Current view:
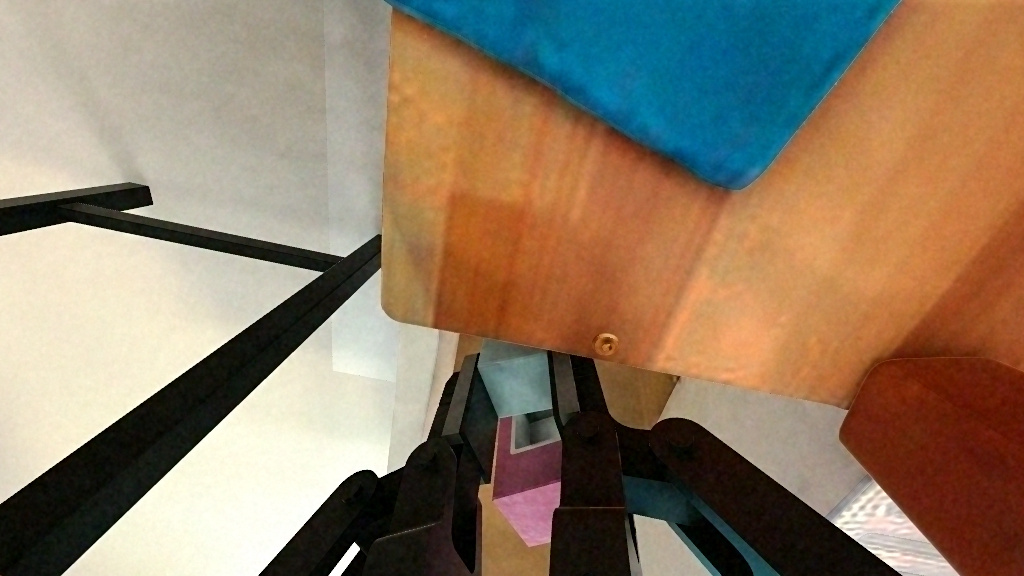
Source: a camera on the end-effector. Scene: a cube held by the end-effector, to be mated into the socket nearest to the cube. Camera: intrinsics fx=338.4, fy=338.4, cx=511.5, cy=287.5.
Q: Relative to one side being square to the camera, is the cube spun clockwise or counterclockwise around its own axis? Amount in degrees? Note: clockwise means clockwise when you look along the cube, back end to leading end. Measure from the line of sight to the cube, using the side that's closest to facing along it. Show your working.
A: Across its leading end, its midline runs from (501, 396) to (561, 384)
Square to the camera, that would run from (501, 401) to (560, 379)
So it's rolled about 13° clockwise
Final answer: 13 deg clockwise
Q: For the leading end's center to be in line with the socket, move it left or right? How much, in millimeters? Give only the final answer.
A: 1.2 mm left
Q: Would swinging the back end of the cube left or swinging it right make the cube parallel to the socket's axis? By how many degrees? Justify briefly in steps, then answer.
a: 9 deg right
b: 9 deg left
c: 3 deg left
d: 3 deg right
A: Leading end at (530, 390)
20 mm back along its center line: (516, 347)
If it were straight, that would be at (507, 350)
The difference has a component of 8.8 px right
At about 2.8 px/mm, that's 8.8 / 2.8 = 3.1 mm
Its back end leans asin(3.1 / 20) = 9° that way, so its leading end points left
Final answer: b
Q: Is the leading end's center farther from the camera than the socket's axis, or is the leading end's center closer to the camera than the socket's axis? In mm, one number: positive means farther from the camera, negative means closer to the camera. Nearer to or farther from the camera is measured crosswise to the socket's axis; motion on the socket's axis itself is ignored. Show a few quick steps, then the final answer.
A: Leading end at (530, 390), socket at (542, 415)
Gap along the axis ≈ 19.8 mm
Pushed straight in, it lands at (551, 424)
Its miss has a component of 12.6 px closer to the camera
Scale that way ≈ 1.77 px/mm
Offset = 12.6 / 1.77 = 7.1 mm
Final answer: -7.1
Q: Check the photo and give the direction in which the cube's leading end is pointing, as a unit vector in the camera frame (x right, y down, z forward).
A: [0.29, 0.88, 0.39]
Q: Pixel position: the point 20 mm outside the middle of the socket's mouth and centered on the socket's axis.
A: (522, 381)
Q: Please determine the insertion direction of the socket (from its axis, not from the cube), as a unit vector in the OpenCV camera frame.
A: [0.44, 0.82, 0.37]
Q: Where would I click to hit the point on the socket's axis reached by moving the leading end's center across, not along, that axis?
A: (522, 382)
